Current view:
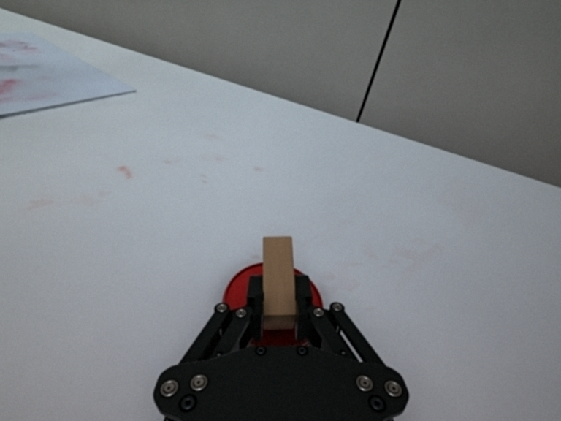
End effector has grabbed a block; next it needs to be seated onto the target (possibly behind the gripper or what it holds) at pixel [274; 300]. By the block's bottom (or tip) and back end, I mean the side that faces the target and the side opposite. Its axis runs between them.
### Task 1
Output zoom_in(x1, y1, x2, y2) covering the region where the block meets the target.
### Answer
zoom_in(150, 170, 360, 380)
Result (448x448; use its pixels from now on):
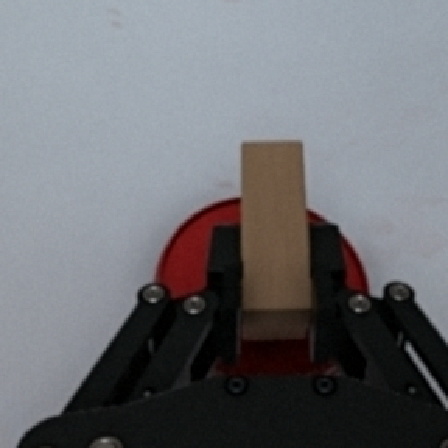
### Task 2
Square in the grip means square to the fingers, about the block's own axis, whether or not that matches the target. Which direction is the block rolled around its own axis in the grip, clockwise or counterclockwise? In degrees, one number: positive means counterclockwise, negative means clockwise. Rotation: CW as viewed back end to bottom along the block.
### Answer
1
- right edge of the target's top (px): (370, 309)
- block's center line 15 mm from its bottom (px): (272, 239)
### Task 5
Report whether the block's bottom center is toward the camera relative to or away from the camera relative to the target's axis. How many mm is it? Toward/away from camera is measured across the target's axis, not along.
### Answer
away, 0.7 mm
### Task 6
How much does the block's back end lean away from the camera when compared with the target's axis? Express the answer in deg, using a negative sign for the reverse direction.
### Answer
-18
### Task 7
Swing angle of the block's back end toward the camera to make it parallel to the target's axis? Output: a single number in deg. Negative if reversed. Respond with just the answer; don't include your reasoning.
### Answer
-18
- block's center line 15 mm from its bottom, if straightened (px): (280, 225)
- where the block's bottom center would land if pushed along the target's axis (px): (266, 276)
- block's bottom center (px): (271, 258)
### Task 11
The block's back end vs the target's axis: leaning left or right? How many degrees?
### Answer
left, 4°
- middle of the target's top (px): (265, 278)
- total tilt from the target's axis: 18°
